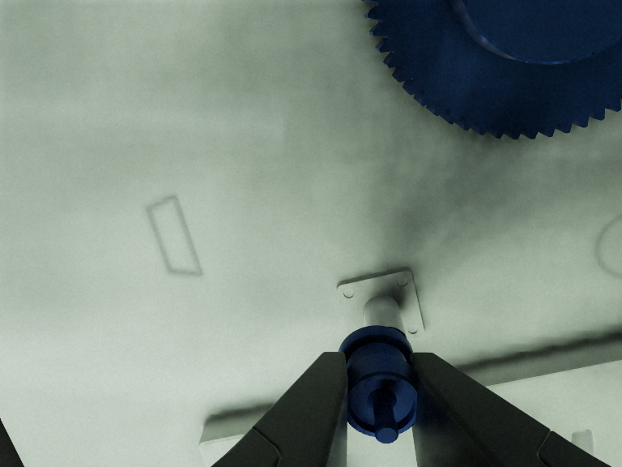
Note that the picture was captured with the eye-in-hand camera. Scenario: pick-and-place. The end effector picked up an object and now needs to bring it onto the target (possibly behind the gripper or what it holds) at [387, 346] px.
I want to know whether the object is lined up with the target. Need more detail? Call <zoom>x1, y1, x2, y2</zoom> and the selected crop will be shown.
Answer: <zoom>300, 267, 500, 467</zoom>
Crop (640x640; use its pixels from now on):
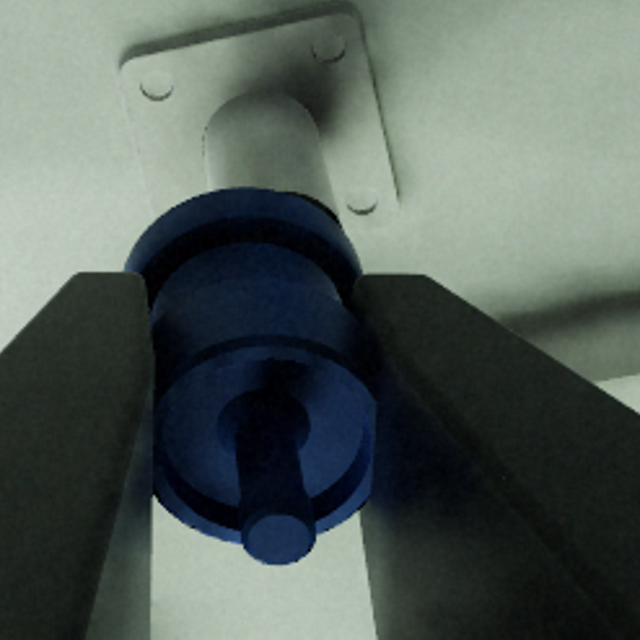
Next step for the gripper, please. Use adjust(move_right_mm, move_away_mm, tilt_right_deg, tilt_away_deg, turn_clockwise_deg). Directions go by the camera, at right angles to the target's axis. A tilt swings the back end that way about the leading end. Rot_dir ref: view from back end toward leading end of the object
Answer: adjust(2.9, 1.8, 0, -2, 0)
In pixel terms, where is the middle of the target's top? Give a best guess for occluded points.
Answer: (282, 253)
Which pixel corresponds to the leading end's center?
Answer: (241, 289)
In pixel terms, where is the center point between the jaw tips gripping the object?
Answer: (225, 361)
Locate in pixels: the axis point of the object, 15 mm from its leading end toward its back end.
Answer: (263, 444)
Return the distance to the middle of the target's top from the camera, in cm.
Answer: 12.3 cm
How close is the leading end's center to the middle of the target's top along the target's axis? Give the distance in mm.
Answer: 6 mm
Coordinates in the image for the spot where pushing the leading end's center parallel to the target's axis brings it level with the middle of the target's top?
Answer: (233, 235)
